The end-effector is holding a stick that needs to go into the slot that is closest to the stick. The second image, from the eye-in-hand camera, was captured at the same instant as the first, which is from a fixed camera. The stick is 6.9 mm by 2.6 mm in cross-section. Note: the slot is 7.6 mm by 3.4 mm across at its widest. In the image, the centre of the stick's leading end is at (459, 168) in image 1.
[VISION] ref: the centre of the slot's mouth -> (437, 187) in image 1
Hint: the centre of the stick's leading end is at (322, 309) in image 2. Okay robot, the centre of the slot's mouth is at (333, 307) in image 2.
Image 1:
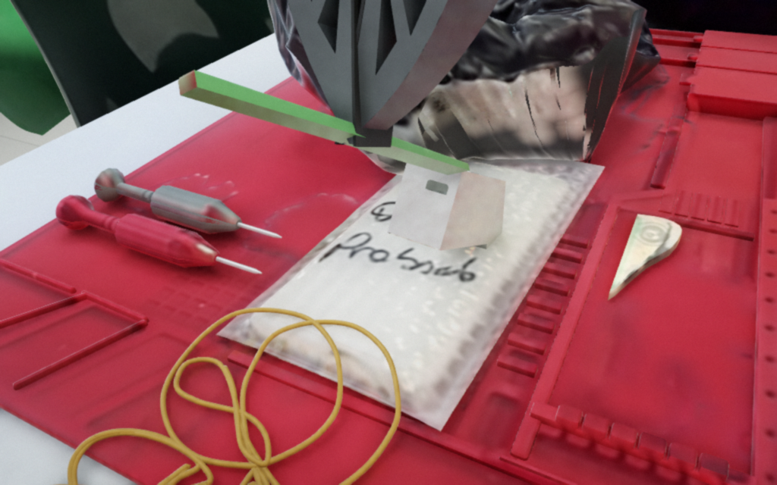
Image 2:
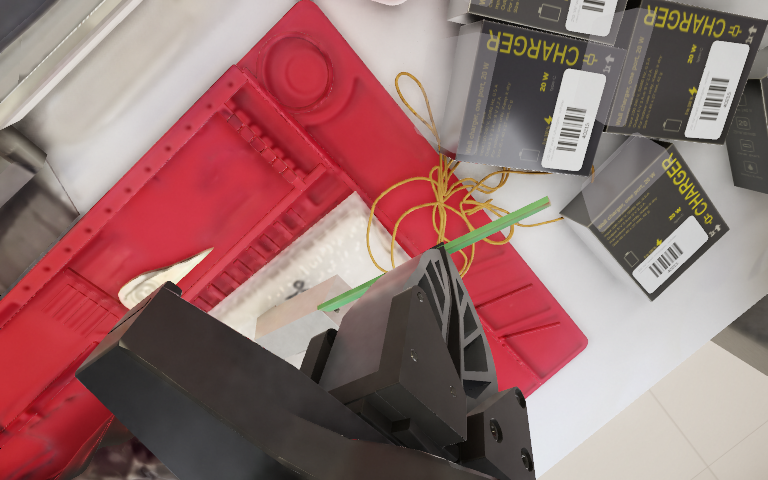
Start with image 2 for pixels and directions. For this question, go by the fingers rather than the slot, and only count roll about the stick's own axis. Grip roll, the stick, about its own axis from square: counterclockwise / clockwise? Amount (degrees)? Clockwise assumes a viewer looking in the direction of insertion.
counterclockwise, 25°

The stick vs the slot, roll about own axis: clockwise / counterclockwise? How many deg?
counterclockwise, 28°

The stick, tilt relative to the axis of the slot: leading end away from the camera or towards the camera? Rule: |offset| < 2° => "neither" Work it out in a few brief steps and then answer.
Leading end at (322, 309)
50 mm back along its center line: (393, 275)
If it were straight, that would be at (394, 275)
The difference has a component of 1.3 px towards the camera
At about 1.31 px/mm, that's 1.3 / 1.31 = 1.0 mm
Its tail end leans asin(1.0 / 50) = 1° that way, so its leading end points away from the camera
=> neither

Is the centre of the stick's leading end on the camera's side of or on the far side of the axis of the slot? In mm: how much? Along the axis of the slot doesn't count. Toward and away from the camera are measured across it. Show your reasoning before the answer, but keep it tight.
Image 2: leading end at (322, 309), slot at (333, 307)
Image 1: leading end at (459, 168), slot at (437, 187)
Let g be the gap along the axis, d the offset away from image 2's camera, and s the offset downward in image 2
s ≈ -1.5 mm
In image 2 it looks -6.0 mm out along the axis: 0.72 g + 0.7 d = -6.0
In image 1 it looks -6.8 mm across the axis (down is positive): 0.8 d - 0.6 s = -6.8
Solving: g = 1.0 mm, d = -9.6 mm
=> camera's side, 9.6 mm

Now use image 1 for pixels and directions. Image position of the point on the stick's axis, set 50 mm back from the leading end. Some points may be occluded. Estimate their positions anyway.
(401, 150)

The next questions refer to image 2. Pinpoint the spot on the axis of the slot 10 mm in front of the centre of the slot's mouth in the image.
(346, 301)

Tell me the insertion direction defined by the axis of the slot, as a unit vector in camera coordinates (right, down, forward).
[-0.72, 0.40, 0.57]

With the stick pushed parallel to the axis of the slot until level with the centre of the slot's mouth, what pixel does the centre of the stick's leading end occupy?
(320, 310)

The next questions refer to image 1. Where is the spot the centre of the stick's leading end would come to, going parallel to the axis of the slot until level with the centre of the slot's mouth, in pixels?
(460, 169)

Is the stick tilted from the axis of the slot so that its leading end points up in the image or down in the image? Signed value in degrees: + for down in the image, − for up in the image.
1
